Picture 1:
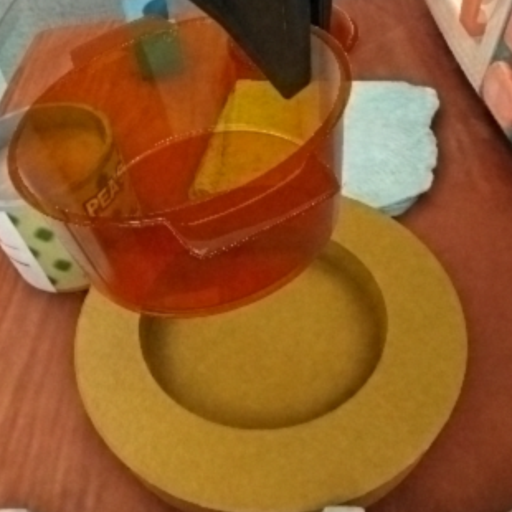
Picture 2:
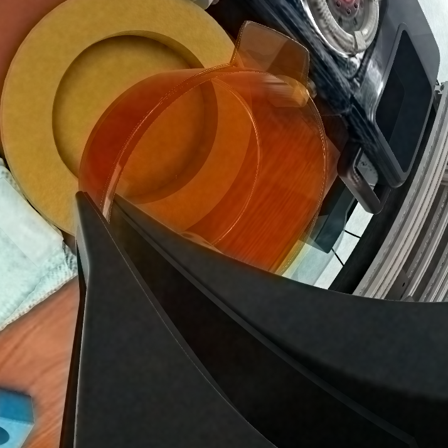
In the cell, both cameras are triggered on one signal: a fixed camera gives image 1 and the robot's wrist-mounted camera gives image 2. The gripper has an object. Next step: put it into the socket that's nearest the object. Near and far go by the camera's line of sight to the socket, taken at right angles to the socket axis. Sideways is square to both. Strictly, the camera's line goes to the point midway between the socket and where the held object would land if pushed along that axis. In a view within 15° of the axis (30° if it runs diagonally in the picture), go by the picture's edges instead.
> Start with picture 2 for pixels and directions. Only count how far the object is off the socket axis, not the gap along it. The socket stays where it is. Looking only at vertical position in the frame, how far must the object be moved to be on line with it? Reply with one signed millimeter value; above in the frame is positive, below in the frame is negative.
+16.7 mm

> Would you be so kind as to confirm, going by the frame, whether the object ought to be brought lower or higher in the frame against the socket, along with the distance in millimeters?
Higher, 16.7 mm

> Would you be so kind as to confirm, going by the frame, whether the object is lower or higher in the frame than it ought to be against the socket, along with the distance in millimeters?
Lower, 16.7 mm

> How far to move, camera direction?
10.5 mm toward the camera.

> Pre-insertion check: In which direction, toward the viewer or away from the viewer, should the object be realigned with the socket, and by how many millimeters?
Toward the viewer, 10.5 mm

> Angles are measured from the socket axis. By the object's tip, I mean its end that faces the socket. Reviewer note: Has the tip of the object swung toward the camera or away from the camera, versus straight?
The tip has swung 4° toward the camera.

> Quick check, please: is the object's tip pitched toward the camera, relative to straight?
Yes

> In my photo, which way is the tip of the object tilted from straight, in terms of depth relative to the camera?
Toward the camera

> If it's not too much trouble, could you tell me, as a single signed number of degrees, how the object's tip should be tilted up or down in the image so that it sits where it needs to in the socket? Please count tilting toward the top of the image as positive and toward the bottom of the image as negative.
-2°

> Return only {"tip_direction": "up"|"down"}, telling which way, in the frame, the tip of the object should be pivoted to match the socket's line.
{"tip_direction": "down"}

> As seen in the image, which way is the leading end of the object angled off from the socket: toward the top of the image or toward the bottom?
top
